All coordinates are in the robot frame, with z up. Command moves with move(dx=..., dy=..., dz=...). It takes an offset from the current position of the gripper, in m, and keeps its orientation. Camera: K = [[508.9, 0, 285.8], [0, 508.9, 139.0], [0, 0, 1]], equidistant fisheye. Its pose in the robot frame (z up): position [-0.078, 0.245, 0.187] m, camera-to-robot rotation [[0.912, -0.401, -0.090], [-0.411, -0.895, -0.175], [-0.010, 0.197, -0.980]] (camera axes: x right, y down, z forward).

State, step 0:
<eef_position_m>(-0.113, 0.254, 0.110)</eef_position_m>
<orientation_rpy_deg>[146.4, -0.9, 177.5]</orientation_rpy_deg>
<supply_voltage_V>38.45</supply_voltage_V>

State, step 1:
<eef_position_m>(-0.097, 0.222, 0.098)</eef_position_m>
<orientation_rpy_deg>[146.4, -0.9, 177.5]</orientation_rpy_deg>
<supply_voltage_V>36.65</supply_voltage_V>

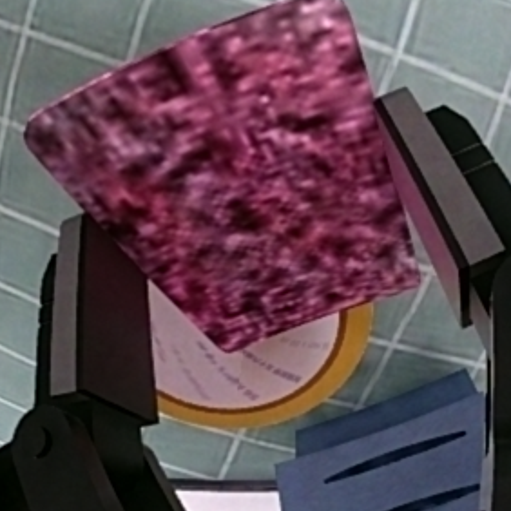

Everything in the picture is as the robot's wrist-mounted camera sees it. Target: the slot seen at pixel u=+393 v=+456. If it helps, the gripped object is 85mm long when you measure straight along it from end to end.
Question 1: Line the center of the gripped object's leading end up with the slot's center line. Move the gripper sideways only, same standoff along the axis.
move(dx=-0.003, dy=-0.004, dz=0.010)
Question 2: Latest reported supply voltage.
36.65 V
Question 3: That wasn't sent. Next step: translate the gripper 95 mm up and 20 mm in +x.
move(dx=0.020, dy=0.000, dz=0.095)
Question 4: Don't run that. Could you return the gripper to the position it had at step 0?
move(dx=-0.016, dy=0.032, dz=0.012)
